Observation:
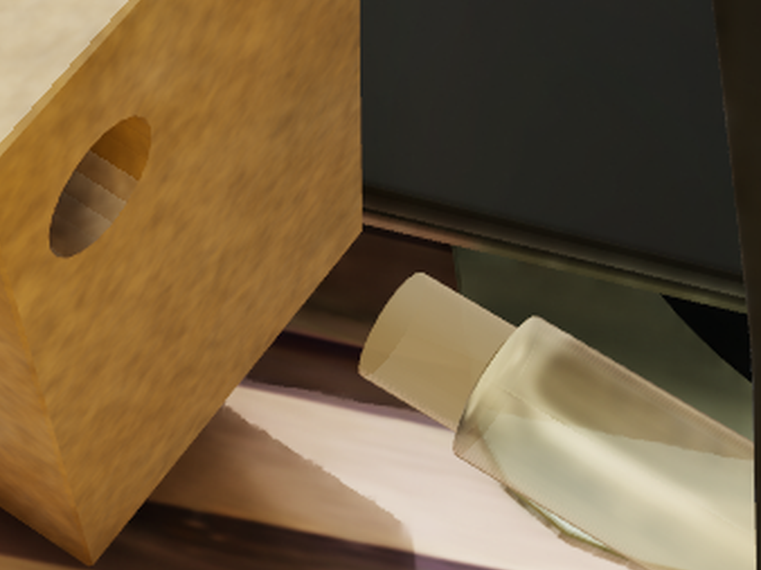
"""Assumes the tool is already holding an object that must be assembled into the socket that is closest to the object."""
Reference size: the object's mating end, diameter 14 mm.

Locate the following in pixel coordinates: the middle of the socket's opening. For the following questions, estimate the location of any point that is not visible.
[100, 187]

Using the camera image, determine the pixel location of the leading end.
[392, 324]

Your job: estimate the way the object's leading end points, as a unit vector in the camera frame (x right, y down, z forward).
[-0.84, -0.50, 0.20]

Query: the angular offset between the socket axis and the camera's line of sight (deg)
68°

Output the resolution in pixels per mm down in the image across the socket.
11.1

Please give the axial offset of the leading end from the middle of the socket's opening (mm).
30 mm

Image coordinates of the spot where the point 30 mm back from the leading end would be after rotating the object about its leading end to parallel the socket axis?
[681, 507]

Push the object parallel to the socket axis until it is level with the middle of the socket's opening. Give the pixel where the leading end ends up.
[119, 152]

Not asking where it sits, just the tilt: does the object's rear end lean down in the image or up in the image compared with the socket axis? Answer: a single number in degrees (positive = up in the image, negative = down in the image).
1

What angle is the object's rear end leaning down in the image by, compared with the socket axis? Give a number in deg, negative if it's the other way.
-1

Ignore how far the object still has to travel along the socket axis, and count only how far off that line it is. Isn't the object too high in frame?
Yes

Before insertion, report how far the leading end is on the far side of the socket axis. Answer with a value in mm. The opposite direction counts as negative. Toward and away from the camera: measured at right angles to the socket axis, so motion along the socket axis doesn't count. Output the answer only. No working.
-1
